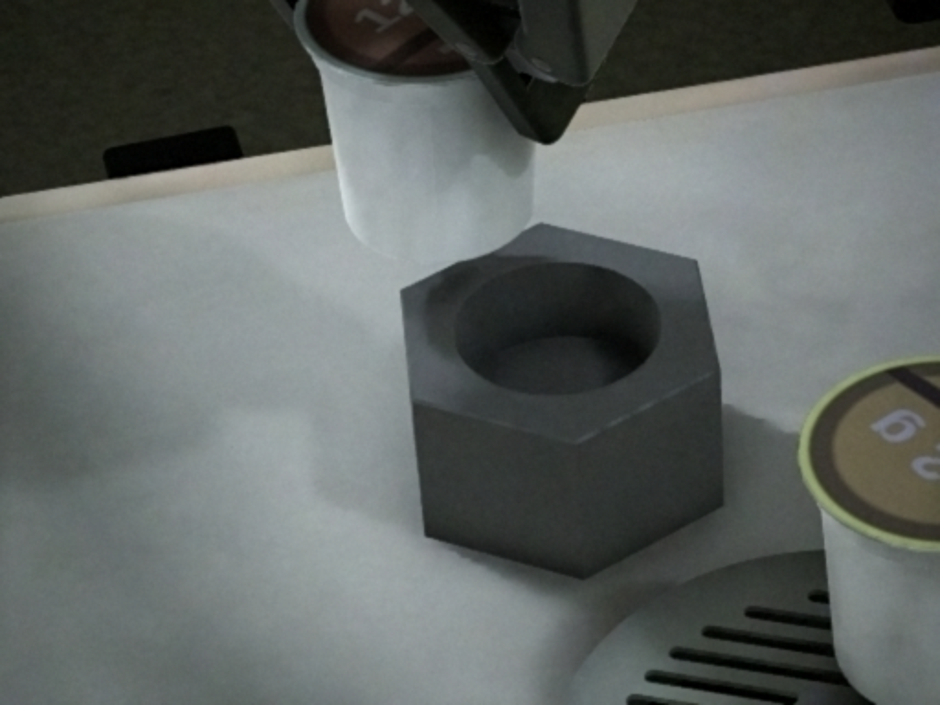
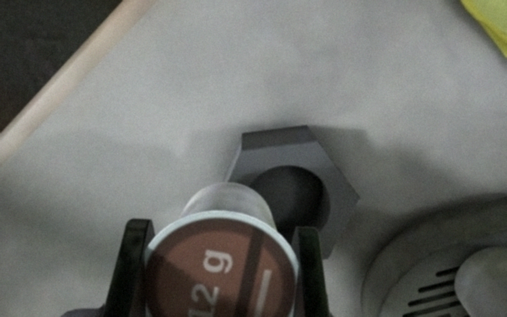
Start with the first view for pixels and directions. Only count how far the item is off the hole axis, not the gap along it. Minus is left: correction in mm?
20.5 mm
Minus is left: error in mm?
-20.5 mm
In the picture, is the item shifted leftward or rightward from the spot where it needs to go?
It's shifted leftward.
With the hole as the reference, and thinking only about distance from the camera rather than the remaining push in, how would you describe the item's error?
Further from the camera than the target
